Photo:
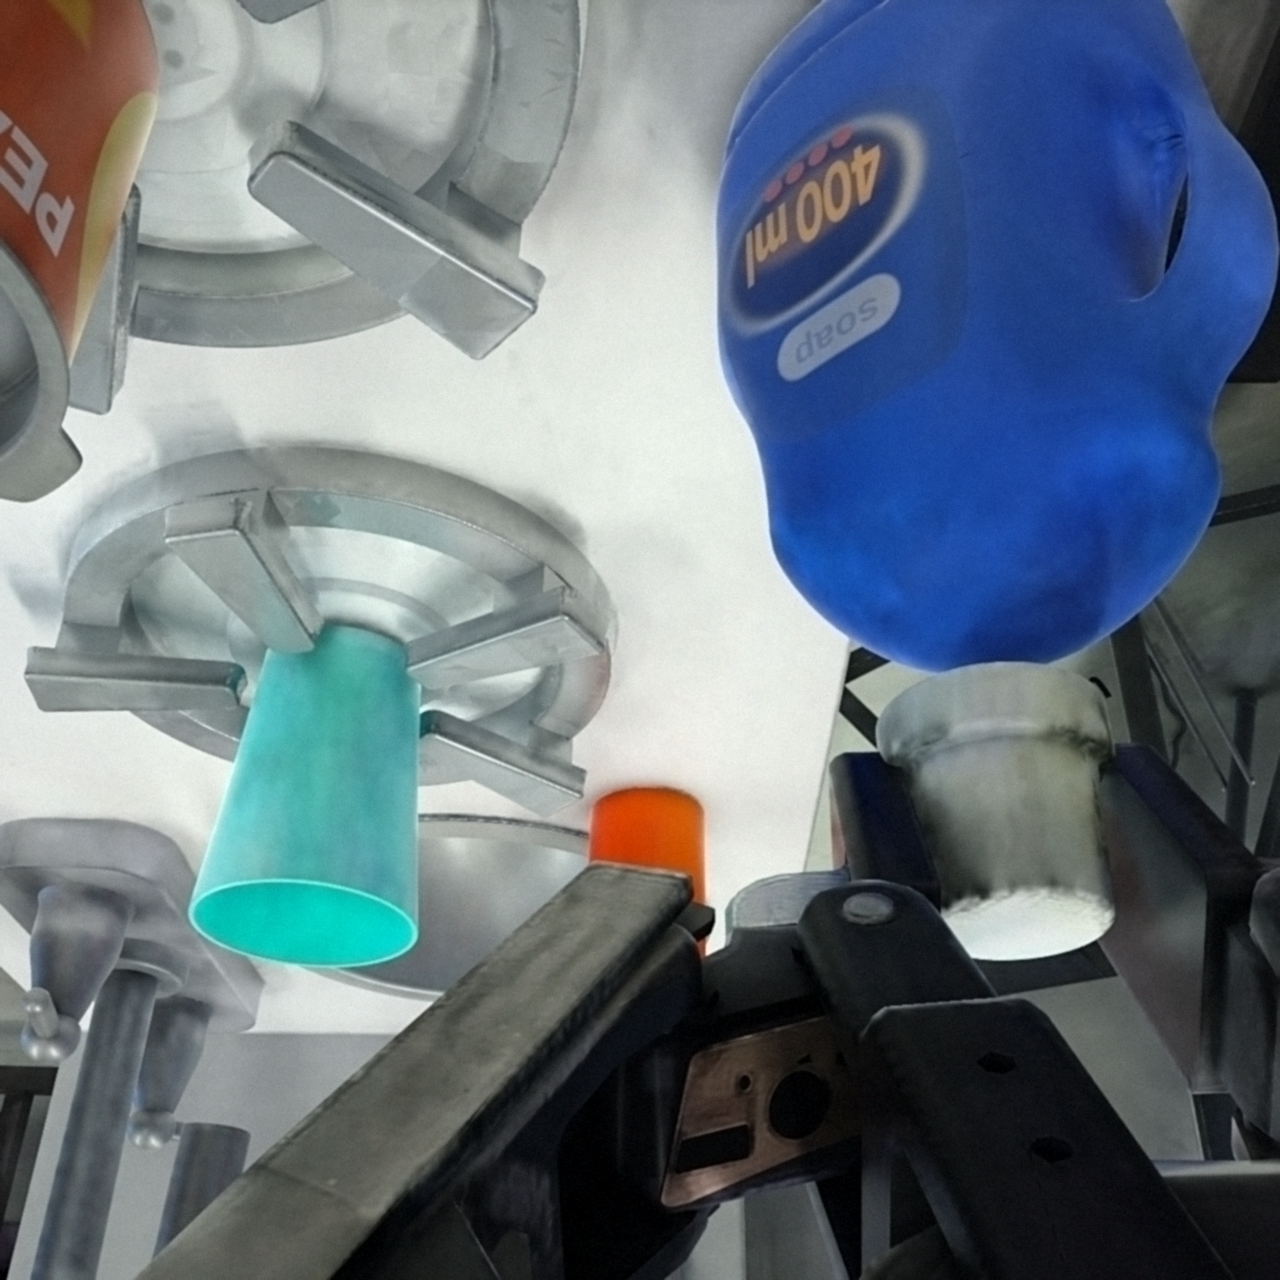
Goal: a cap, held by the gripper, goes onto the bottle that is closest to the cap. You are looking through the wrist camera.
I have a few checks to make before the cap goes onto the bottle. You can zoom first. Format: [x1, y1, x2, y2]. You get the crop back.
[710, 520, 1180, 990]
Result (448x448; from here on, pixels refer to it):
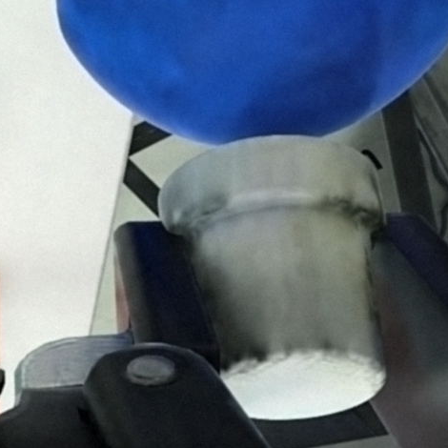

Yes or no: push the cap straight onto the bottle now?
No. Shift the cap 5.1 mm right. Then push it straight on.

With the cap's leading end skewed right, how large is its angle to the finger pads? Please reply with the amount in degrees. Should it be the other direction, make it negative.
1
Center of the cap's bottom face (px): (266, 190)
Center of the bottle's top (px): (299, 115)
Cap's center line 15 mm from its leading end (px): (282, 306)
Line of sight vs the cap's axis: 61 deg
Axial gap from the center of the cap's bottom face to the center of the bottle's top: 9.8 mm
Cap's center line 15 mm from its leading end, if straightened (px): (282, 305)
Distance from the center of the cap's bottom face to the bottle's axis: 5.1 mm
